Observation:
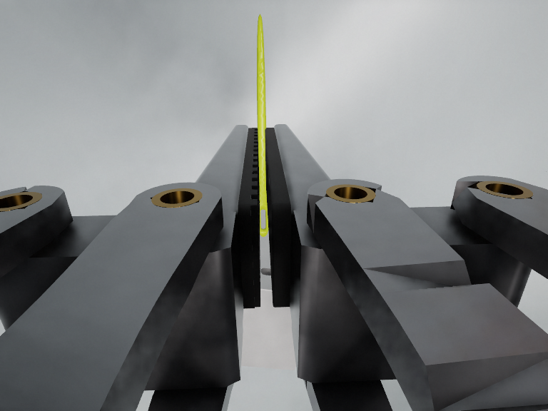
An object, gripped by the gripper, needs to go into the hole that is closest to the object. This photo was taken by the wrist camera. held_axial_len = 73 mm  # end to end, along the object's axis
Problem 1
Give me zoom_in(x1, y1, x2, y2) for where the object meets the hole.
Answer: zoom_in(180, 160, 340, 320)
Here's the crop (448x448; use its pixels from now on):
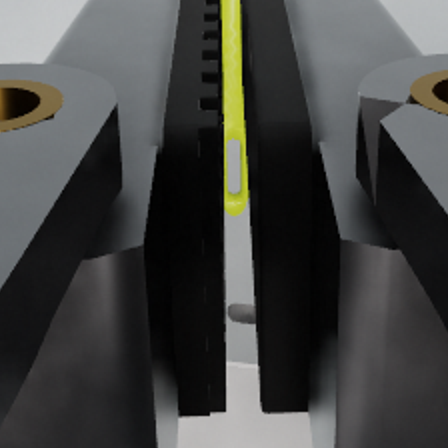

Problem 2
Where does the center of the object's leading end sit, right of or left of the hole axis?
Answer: Left

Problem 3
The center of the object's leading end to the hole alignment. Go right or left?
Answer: Right

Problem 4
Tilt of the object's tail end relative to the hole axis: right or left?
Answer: Left

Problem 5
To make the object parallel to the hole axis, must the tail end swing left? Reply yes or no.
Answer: No

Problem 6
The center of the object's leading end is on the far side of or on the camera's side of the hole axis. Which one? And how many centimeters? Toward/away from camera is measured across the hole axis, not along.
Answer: Camera's side, 0.38 cm

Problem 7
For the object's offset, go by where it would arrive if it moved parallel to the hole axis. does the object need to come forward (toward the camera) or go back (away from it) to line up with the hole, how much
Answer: back, 3.8 mm

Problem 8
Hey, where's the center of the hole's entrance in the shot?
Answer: [247, 313]

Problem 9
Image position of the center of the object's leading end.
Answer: [234, 214]

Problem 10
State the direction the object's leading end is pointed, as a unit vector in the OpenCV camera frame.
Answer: [0.00, 0.88, 0.47]

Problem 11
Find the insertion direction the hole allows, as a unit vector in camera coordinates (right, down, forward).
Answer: [-0.19, 0.86, 0.46]

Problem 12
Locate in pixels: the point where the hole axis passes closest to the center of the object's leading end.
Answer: [272, 207]

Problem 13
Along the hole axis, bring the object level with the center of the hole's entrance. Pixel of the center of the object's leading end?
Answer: [211, 322]
